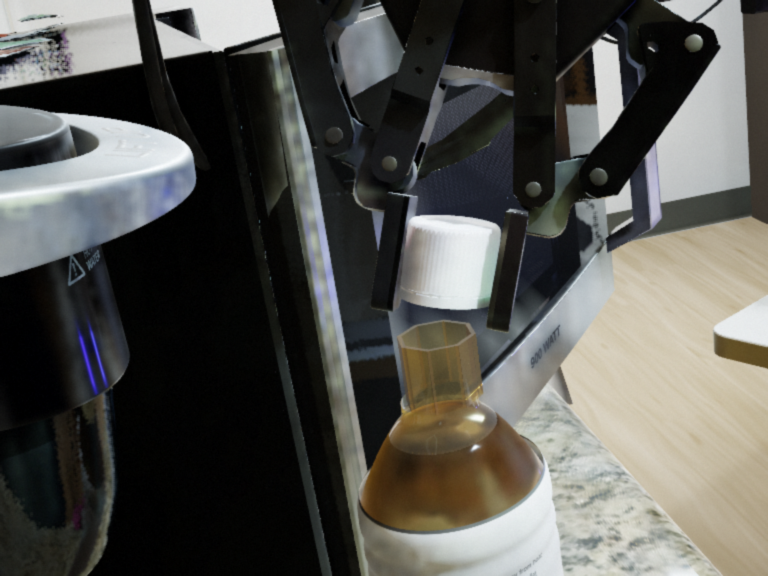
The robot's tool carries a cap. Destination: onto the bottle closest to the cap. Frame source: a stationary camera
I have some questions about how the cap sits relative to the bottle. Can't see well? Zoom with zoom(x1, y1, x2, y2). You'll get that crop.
zoom(380, 200, 570, 390)
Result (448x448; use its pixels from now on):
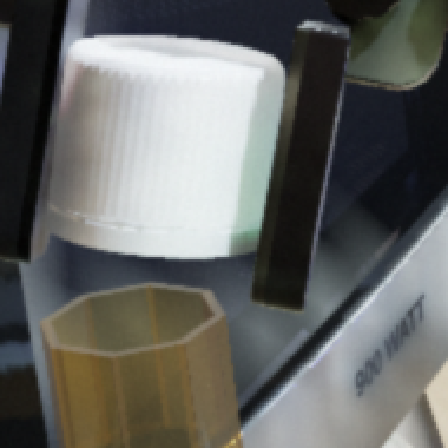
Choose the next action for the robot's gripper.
Tilt the cap's back end 12.4° left and 6.9° toward the camera, pivoting on its bottom. Move the cap 5 mm left and 2 mm toward the camera. Then slide it straight on.
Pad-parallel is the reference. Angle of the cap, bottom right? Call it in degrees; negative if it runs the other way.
4.4
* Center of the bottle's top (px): (131,317)
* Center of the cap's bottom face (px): (157,232)
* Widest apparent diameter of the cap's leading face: 224 px
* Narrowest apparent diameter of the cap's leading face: 49 px
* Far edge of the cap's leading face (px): (150,208)
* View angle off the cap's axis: 77.5°
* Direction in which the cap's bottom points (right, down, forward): [-0.07, 0.98, 0.21]
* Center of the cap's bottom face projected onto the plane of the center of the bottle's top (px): (167,306)
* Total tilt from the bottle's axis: 14.2°
